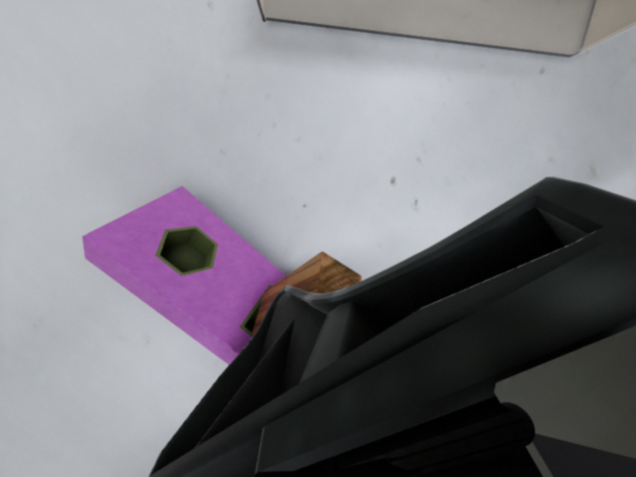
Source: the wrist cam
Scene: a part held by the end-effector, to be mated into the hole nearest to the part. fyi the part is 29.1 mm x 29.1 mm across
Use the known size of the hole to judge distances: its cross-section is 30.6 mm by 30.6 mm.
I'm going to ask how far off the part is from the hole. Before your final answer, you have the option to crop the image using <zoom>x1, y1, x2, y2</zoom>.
<zoom>180, 220, 370, 410</zoom>
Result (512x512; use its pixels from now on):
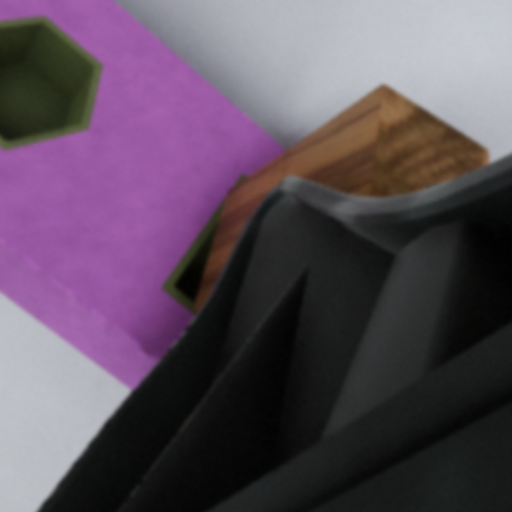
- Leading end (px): (263, 269)
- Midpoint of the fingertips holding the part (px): (362, 208)
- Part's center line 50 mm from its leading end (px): (405, 197)
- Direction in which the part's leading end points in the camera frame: [-0.64, 0.48, 0.60]
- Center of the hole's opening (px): (260, 270)

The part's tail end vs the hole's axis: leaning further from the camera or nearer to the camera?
Further

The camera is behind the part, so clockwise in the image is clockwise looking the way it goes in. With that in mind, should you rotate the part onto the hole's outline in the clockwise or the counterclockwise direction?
Rotate it in the clockwise direction.

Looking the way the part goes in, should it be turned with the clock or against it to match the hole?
With it
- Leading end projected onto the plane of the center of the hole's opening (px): (261, 270)
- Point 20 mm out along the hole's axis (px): (304, 247)
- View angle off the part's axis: 35.0°
